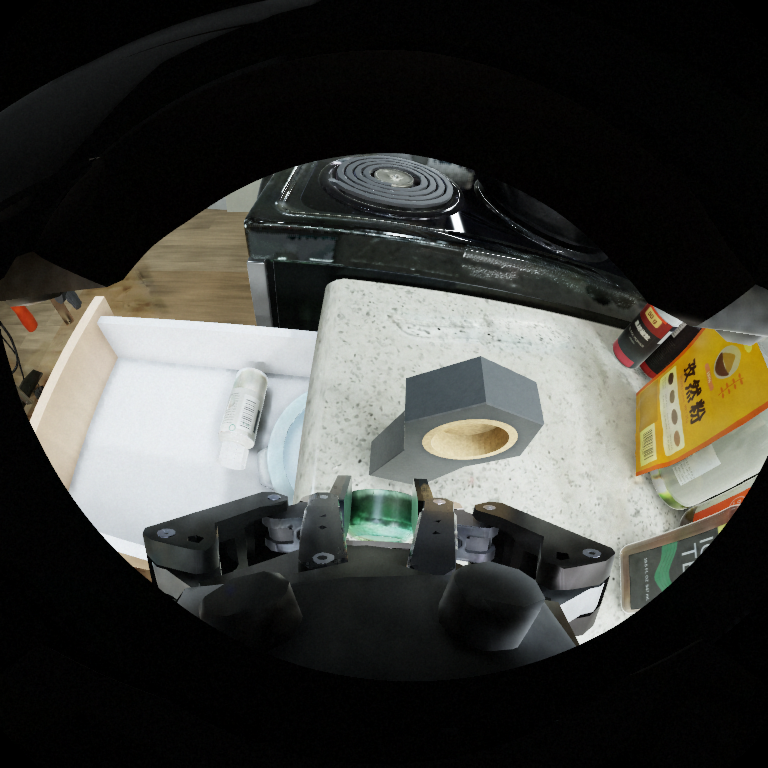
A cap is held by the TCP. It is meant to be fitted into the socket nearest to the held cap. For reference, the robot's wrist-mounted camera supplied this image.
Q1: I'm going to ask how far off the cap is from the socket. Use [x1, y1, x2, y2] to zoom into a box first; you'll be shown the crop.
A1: [230, 320, 630, 720]
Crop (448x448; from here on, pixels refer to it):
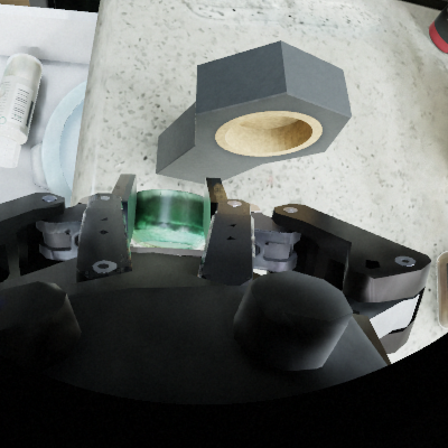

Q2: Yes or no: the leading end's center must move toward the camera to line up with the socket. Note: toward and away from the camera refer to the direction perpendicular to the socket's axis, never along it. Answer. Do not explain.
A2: Yes

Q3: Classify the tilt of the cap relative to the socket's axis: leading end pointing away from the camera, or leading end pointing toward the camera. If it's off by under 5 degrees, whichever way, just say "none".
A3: none

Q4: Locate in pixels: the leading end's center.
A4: (170, 200)

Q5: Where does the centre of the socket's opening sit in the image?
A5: (268, 136)

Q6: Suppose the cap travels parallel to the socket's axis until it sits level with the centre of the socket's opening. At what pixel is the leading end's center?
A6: (173, 150)

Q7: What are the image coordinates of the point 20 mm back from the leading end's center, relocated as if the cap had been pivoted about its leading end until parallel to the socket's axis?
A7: (168, 240)
